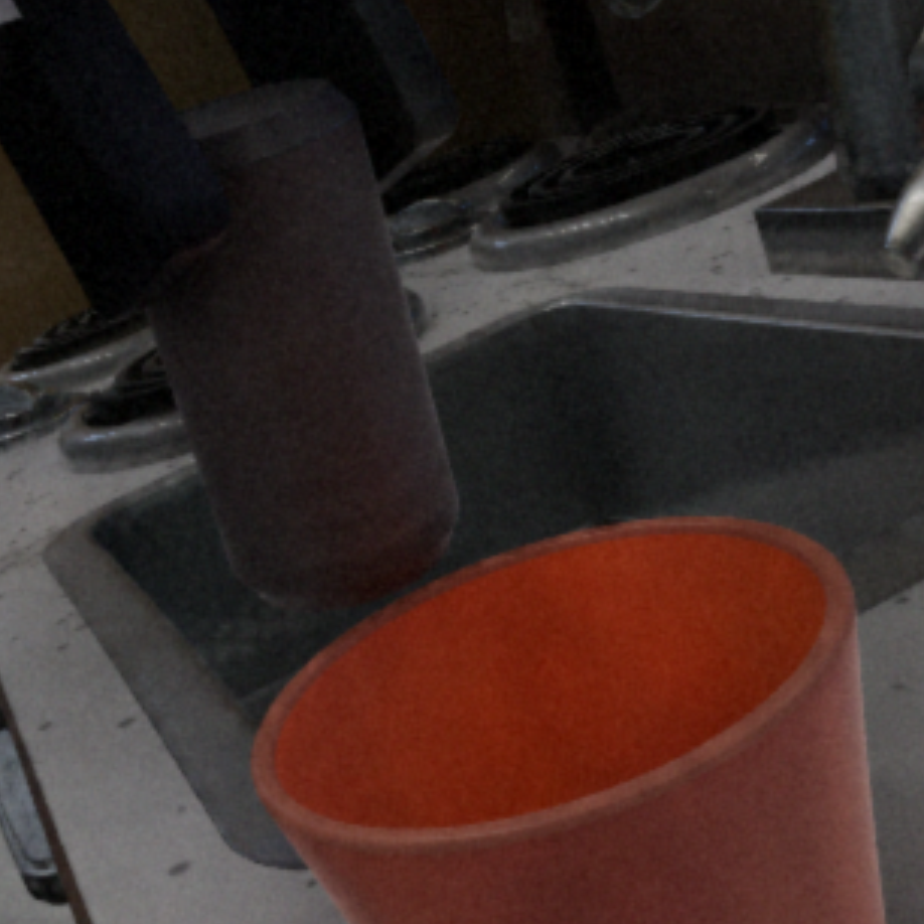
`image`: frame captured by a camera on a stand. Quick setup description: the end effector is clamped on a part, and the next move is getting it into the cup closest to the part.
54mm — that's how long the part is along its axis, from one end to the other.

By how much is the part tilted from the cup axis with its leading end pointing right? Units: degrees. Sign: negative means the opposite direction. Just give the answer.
-5
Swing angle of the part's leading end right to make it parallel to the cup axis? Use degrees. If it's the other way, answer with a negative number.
5
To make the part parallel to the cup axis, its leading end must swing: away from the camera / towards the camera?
towards
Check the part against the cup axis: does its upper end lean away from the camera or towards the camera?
towards
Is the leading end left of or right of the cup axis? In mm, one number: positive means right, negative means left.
-14
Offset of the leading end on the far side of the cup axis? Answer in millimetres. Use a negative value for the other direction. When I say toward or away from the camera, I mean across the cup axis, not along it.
36
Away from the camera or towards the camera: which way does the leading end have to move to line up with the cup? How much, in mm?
36 mm towards
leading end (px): [351, 558]
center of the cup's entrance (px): [533, 655]
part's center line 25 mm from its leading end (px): [294, 365]
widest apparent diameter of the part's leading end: 211 px
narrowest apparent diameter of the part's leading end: 93 px
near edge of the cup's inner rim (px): [602, 788]
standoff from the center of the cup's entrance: 3 mm
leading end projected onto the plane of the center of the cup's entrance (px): [361, 582]
